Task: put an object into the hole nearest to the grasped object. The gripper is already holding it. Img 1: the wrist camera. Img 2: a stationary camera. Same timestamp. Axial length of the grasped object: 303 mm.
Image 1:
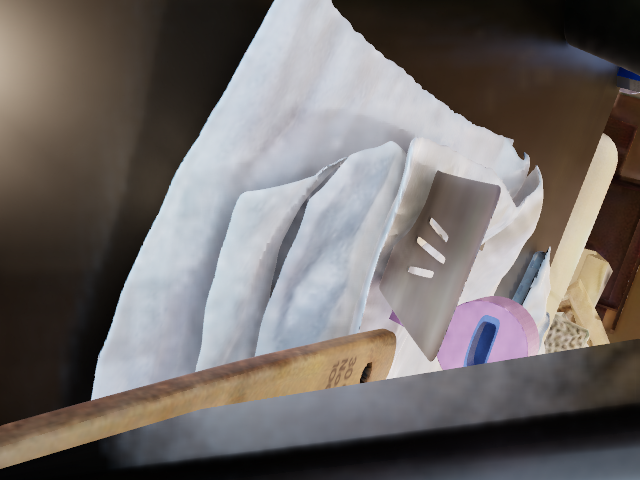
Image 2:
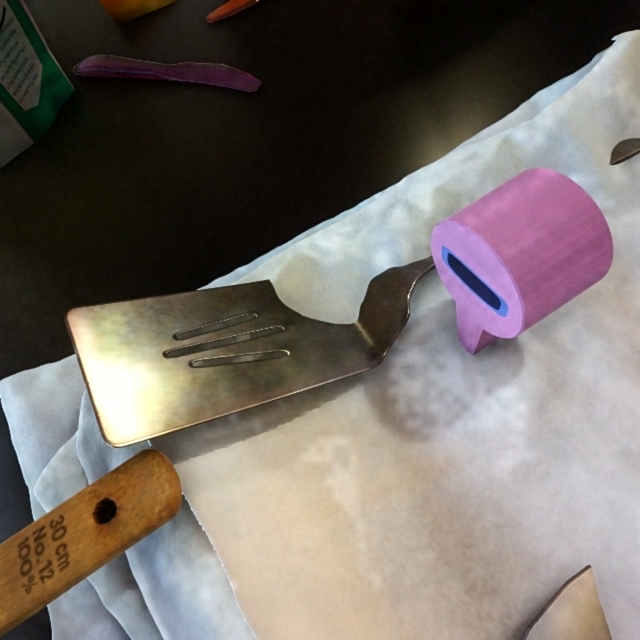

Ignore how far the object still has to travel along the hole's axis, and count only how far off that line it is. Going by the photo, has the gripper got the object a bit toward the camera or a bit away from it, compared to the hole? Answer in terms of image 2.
A bit away from the camera, 10.4 mm.
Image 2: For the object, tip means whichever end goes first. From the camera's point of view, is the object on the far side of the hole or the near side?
The far side
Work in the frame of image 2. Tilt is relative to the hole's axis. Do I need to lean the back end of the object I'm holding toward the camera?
Yes.
